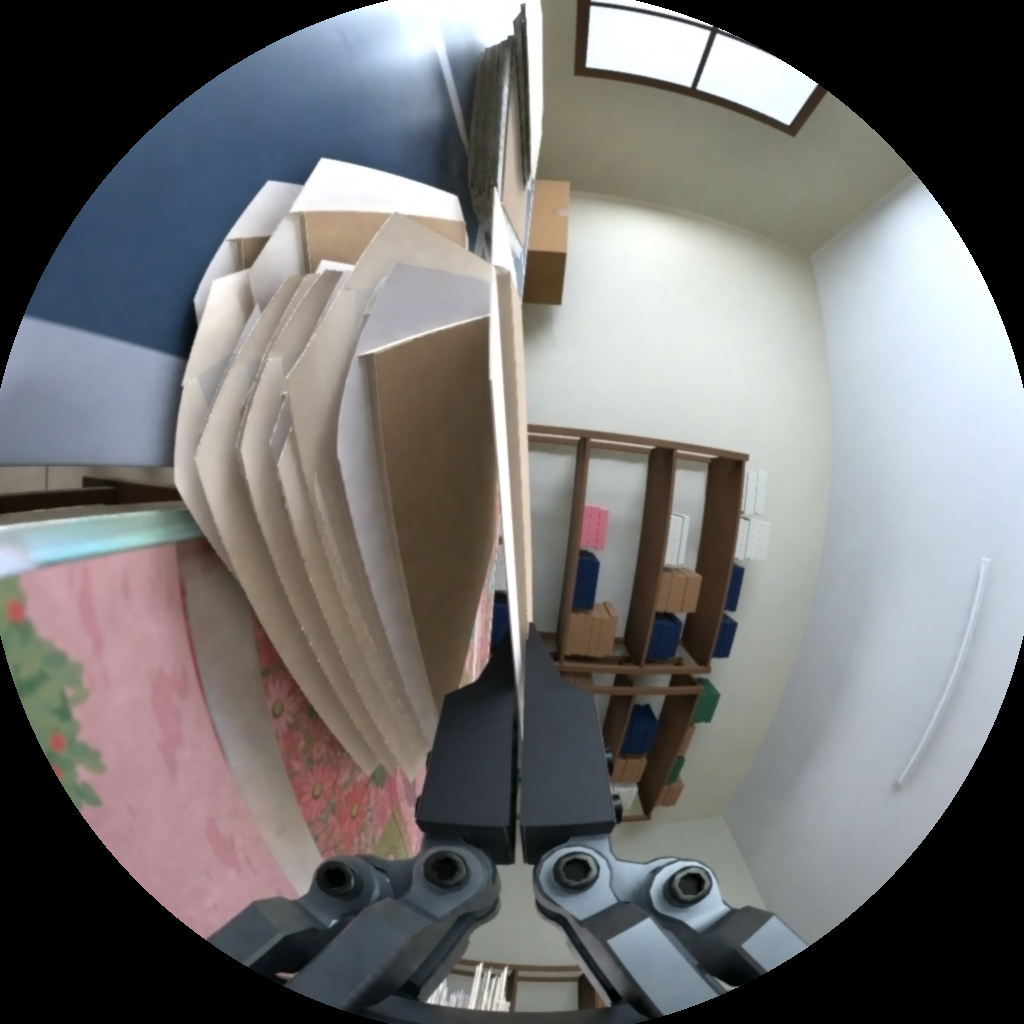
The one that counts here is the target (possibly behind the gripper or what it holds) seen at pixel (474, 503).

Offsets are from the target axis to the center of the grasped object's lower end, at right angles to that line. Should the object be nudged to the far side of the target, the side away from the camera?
Yes

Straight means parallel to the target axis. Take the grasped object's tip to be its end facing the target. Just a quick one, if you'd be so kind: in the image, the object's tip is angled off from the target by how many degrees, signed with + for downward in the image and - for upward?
+7°

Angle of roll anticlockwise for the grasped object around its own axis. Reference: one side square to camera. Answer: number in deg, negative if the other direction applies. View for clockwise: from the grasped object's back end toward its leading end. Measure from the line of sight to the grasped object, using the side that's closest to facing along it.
30

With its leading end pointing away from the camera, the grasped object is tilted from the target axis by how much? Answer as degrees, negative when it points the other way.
-1

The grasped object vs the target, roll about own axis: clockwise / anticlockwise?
Clockwise

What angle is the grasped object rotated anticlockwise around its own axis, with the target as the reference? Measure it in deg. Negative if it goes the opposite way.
-2

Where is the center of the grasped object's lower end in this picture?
(522,504)

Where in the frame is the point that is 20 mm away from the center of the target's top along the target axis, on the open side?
(513,507)

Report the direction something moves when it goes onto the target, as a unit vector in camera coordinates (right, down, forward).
[-0.99, -0.10, 0.07]

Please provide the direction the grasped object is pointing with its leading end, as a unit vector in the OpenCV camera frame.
[-1.00, 0.03, 0.06]

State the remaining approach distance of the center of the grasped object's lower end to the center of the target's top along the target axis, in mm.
25.0 mm

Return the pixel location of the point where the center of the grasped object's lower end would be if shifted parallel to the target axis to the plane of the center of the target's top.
(468,498)
